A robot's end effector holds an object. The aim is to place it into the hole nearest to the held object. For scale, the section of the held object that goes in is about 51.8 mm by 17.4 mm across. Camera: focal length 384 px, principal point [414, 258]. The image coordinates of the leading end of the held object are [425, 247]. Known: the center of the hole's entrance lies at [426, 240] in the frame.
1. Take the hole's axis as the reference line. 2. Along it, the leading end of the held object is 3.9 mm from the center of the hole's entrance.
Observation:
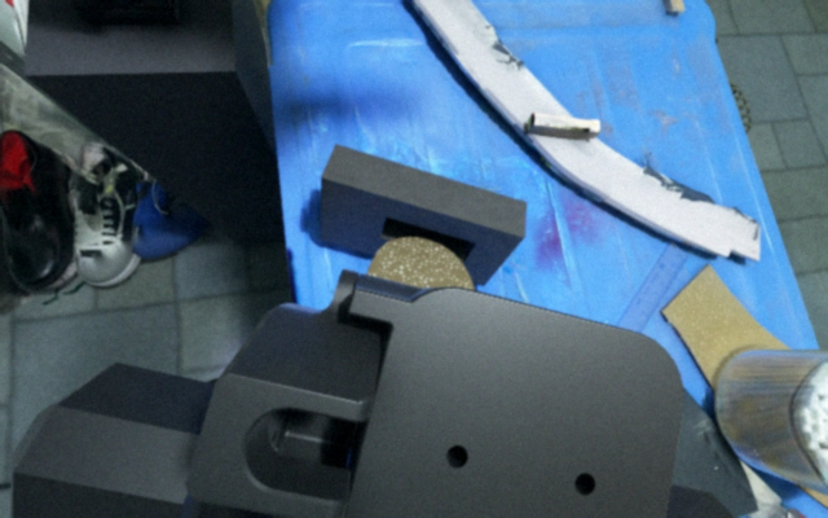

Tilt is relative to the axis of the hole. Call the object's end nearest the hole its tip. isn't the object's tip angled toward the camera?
no

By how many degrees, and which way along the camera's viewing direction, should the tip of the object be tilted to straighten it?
4° toward the camera
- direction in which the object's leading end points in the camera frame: [0.17, -0.78, 0.60]
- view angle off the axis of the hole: 54°
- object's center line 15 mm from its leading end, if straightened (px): [420, 267]
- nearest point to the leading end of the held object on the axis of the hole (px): [425, 245]
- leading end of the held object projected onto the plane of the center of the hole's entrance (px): [426, 242]
